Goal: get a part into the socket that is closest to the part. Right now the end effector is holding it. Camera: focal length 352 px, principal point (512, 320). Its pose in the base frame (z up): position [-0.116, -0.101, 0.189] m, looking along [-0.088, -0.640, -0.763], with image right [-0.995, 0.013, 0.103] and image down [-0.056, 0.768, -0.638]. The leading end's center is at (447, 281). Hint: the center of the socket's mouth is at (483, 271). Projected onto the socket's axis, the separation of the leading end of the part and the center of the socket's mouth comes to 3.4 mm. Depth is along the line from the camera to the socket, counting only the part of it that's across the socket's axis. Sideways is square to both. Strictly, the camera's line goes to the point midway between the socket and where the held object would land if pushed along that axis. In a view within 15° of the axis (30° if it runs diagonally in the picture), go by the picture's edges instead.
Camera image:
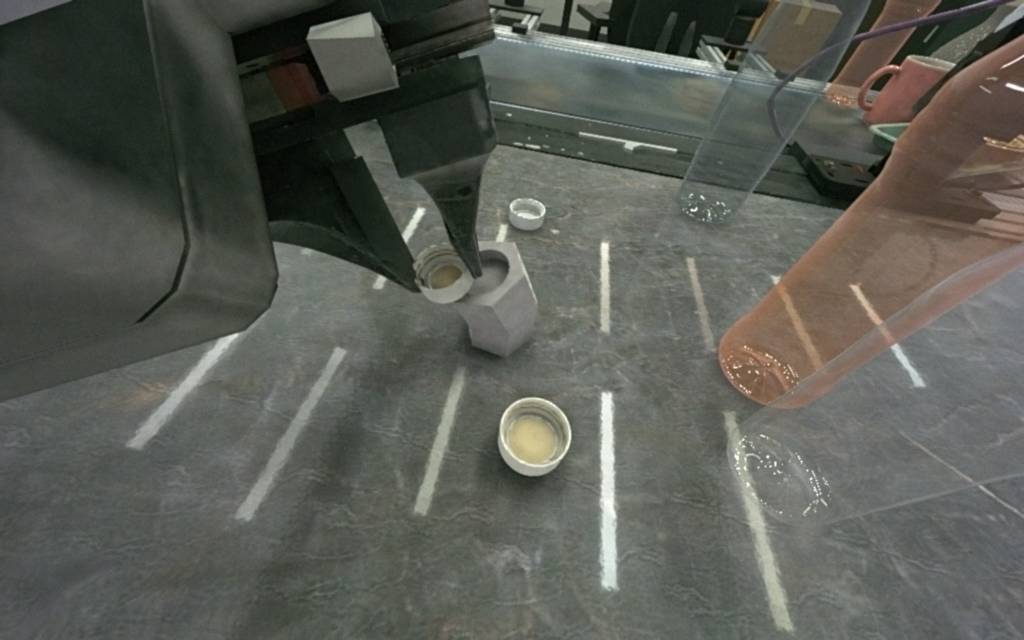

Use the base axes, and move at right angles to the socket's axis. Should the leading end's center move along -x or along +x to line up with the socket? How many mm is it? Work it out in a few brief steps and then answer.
Move right ≈ 19.0 mm, along [-0.80, -0.44, 0.41]
Move farther from the camera ≈ -5.0 mm, along [0.47, -0.88, -0.03]
x: 19.0 × -0.8 + -5.0 × 0.47 = -17.6 mm
Answer: -x, 17.6 mm
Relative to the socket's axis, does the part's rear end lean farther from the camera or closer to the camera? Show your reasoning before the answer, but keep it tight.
If it were straight, the part would be seen about 44° from end-on
It's seen about 38° from end-on
Its rear end leans 44 - 38 = 6° closer to the camera, so its leading end points farther from the camera
Answer: Closer
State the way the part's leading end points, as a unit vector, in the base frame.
[-0.25, -0.23, -0.94]
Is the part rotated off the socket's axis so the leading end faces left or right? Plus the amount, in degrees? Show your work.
Leading end at (447, 281)
10 mm back along its center line: (442, 270)
If it were straight, that would be at (439, 270)
The difference has a component of 1.6 px right
At about 1.91 px/mm, that's 1.6 / 1.91 = 0.8 mm
Its rear end leans asin(0.8 / 10) = 5° that way, so its leading end points left
Answer: Left, 5°
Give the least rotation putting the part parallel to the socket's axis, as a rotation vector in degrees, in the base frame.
[3, 7, -3]
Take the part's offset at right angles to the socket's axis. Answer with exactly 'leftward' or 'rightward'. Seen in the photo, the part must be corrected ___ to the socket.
rightward
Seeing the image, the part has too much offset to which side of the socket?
The left
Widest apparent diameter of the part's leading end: 53 px
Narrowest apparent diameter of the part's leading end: 43 px
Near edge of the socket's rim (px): (495, 288)
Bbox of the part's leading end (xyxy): [422, 259, 473, 304]
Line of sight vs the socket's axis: 43°
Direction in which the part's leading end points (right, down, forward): [0.15, 0.44, 0.89]
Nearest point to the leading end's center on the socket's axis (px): (480, 267)
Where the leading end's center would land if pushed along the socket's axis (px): (450, 284)
